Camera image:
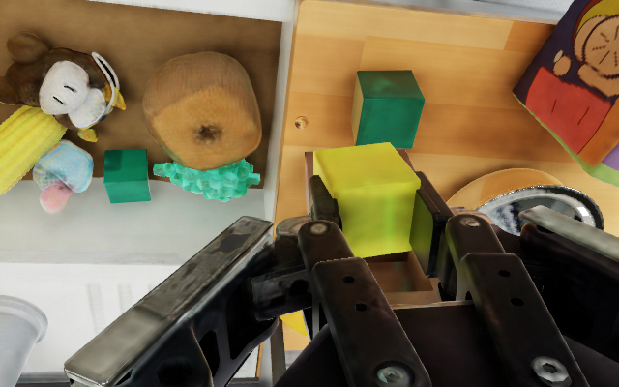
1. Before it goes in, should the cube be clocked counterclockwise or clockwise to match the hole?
clockwise
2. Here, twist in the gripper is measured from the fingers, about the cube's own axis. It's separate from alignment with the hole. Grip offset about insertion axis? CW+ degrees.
-8.8°
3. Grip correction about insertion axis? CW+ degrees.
+8.8°
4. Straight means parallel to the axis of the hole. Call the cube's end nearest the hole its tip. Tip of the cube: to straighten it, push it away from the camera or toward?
Away
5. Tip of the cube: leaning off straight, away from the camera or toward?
Toward
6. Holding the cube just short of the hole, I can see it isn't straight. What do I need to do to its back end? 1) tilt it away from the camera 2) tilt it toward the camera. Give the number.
2
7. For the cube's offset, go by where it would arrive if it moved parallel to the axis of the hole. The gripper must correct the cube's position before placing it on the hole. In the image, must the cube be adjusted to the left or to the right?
To the right
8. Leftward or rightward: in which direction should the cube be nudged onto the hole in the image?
Rightward
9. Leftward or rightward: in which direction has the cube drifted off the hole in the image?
Leftward
